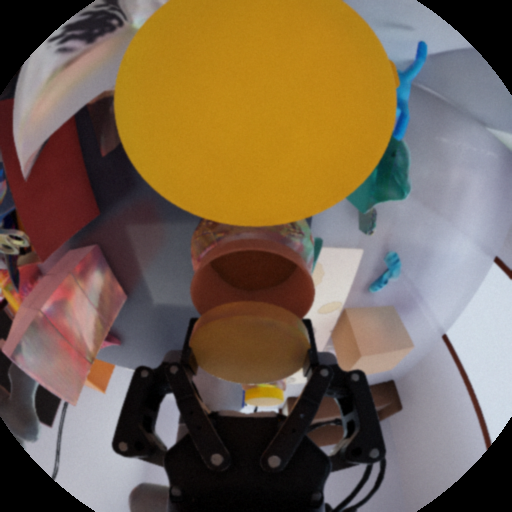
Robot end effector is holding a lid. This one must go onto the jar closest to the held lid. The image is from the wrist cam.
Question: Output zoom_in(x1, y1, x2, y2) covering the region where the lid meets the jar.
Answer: zoom_in(140, 190, 370, 420)
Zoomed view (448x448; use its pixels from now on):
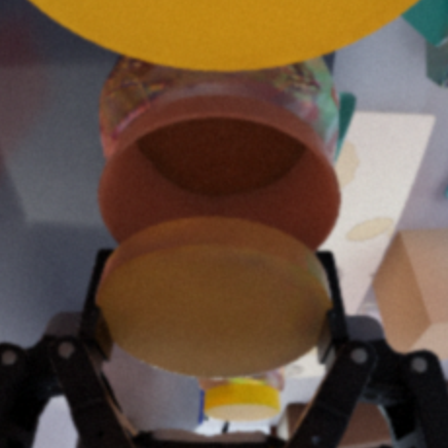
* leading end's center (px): (214, 301)
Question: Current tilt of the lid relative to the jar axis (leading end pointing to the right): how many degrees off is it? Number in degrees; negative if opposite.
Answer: 0
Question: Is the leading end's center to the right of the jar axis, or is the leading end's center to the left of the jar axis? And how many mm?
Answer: left, 0.5 mm
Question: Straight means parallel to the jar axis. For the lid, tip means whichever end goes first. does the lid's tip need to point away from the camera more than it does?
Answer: no
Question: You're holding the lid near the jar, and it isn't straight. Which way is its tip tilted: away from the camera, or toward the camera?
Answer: away
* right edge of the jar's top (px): (338, 218)
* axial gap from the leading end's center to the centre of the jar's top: 9.2 mm
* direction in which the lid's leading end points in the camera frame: [0.01, -0.47, 0.88]
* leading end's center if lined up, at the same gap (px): (218, 239)
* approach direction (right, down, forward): [0.01, -0.56, 0.83]
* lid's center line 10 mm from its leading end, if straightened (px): (213, 326)
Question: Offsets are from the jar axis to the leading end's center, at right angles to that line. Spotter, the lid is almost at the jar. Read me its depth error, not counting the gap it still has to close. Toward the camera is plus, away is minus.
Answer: -34.3 mm
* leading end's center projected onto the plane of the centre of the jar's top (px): (215, 280)
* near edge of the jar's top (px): (222, 111)
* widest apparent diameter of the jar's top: 243 px
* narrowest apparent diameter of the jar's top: 172 px
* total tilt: 7 degrees
